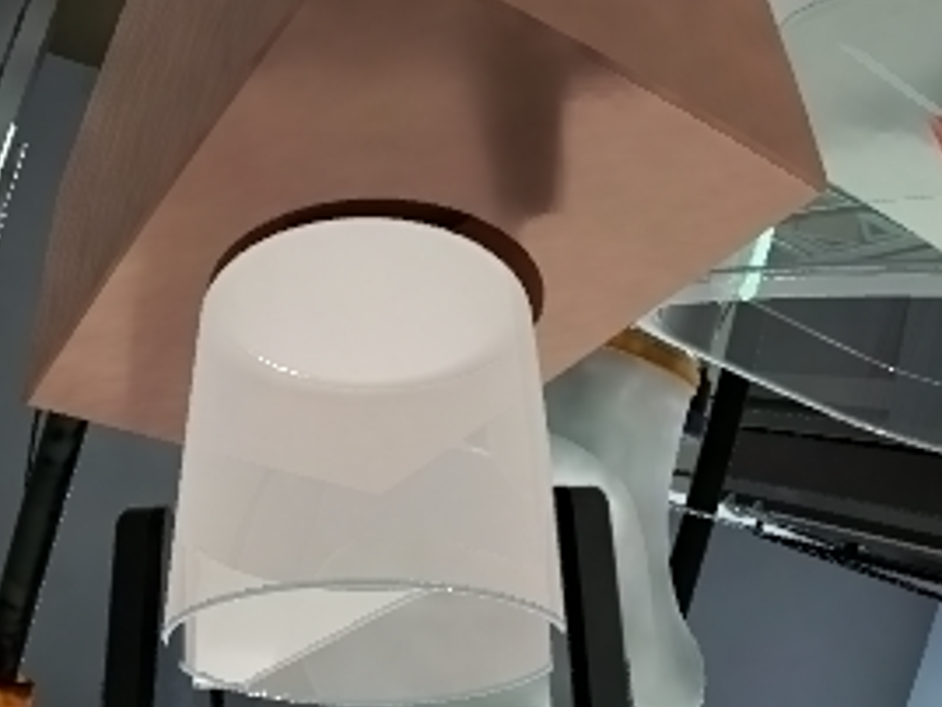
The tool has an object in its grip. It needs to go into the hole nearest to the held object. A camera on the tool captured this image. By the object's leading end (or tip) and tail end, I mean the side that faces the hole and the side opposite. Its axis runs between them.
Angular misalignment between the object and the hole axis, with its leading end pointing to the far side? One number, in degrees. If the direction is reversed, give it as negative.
0
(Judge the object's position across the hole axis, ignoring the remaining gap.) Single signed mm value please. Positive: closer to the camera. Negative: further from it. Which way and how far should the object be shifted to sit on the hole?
-3.4
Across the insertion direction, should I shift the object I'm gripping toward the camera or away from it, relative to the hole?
I should shift it away from the camera.
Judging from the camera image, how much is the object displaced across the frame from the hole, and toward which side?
1.3 mm toward the left
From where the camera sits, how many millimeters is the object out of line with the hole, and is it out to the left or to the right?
1.3 mm, to the left
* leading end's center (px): (366, 309)
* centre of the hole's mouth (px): (375, 305)
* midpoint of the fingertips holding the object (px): (363, 508)
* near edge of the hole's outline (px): (375, 198)
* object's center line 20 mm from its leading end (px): (366, 441)
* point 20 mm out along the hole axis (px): (376, 433)
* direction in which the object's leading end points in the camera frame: [0.02, -0.90, 0.43]
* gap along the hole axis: 3.0 mm
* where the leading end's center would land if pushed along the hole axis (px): (366, 291)
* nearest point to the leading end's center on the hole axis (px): (375, 323)
